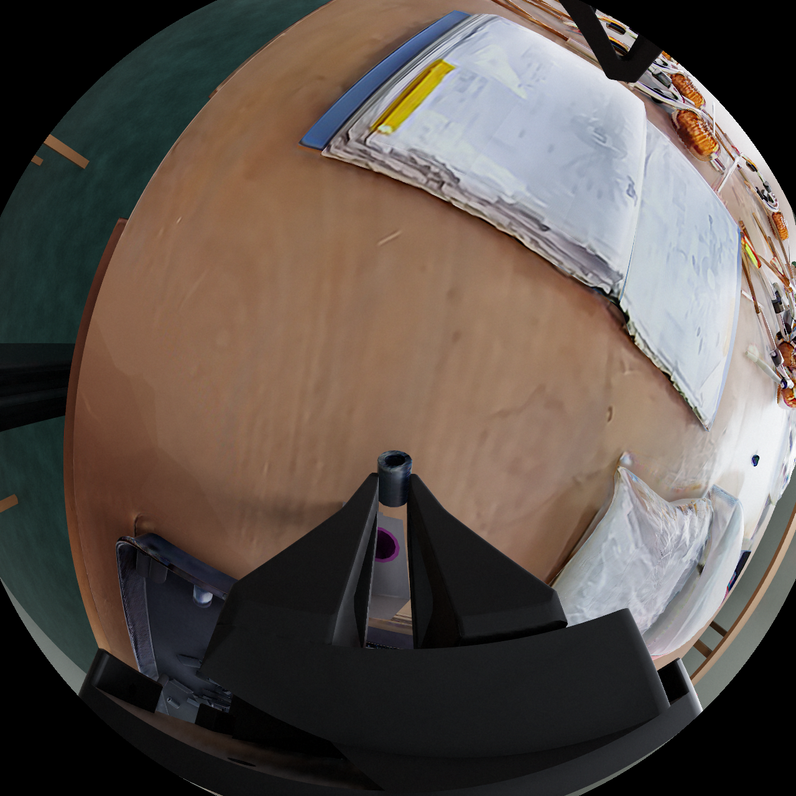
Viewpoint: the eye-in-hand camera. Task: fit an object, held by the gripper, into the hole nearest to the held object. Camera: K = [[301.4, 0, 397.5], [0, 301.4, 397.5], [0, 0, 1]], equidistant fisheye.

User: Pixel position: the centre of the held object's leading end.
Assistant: [393, 496]

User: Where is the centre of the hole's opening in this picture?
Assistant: [378, 543]

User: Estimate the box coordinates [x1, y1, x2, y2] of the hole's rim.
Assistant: [359, 529, 395, 558]

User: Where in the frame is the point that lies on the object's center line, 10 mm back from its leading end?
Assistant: [394, 477]

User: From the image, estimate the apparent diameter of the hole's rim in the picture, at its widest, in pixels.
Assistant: 37

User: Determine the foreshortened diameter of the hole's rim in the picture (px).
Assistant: 27

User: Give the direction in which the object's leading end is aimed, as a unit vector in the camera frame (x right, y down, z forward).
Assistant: [-0.04, 0.91, 0.41]

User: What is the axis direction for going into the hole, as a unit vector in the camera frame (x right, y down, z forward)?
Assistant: [-0.36, 0.85, 0.37]

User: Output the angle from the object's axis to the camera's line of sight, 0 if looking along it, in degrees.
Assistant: 47

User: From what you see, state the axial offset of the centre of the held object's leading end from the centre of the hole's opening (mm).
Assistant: 22.9

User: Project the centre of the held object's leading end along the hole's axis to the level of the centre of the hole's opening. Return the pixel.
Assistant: [374, 531]

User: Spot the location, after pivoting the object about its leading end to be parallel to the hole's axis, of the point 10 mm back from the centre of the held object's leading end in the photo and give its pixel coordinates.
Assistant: [402, 478]

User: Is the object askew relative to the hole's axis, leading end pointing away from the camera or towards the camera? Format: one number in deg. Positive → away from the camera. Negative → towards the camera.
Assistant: 7

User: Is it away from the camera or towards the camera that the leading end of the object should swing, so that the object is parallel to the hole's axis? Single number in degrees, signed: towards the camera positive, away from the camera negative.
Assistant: 7

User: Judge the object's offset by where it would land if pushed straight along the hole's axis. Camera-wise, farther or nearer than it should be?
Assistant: Farther

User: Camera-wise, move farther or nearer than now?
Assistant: Nearer

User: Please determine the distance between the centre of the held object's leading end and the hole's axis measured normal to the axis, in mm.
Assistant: 6.6
